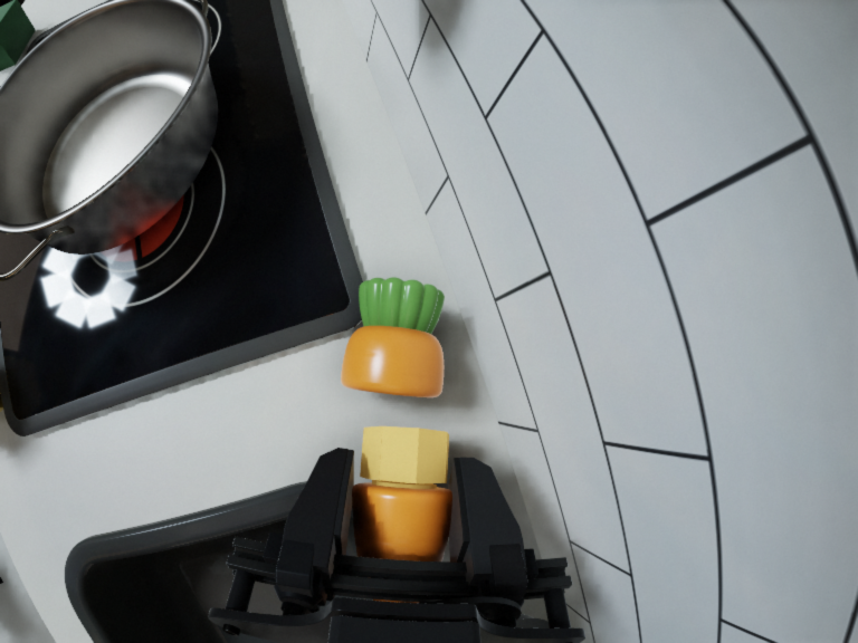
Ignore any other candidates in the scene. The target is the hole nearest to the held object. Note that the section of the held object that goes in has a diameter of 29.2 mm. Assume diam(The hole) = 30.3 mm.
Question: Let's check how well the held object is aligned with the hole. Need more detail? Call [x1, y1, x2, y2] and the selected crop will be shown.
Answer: [290, 360, 520, 590]
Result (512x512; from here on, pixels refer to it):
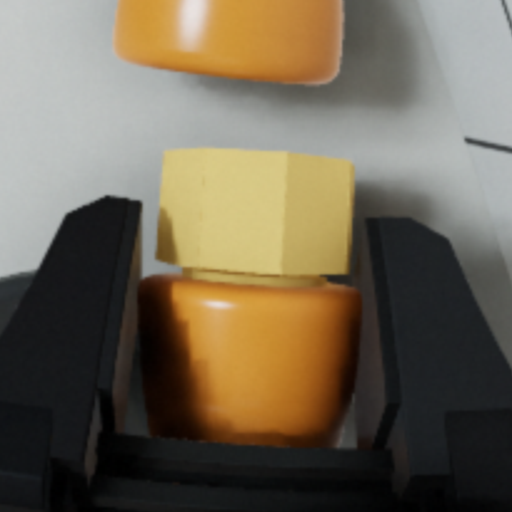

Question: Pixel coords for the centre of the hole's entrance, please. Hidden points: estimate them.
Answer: [223, 73]

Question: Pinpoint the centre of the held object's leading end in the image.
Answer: [261, 159]

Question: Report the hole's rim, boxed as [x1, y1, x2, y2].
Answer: [128, 62, 319, 84]

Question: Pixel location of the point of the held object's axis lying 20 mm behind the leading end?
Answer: [253, 282]

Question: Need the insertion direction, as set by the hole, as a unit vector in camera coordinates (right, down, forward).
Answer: [0.10, -0.98, 0.16]

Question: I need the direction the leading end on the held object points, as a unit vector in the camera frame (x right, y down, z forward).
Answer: [0.05, -0.93, 0.36]

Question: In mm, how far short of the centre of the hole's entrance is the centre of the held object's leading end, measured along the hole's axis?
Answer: 13.2 mm

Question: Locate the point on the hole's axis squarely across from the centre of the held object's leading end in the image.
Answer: [215, 154]

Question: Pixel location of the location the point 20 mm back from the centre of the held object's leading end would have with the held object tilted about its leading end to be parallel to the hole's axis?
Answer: [249, 277]

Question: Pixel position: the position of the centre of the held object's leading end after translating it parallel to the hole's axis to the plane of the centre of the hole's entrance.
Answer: [270, 78]

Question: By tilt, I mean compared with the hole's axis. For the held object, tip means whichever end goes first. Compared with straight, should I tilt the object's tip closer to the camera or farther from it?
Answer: Closer to the camera.

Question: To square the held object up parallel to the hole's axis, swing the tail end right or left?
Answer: Left

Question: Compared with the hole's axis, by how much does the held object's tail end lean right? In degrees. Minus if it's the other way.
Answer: 2

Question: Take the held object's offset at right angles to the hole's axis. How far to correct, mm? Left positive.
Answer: 7.5 mm

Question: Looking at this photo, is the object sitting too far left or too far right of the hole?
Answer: It's sitting too far right.

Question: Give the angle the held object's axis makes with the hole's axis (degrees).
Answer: 12
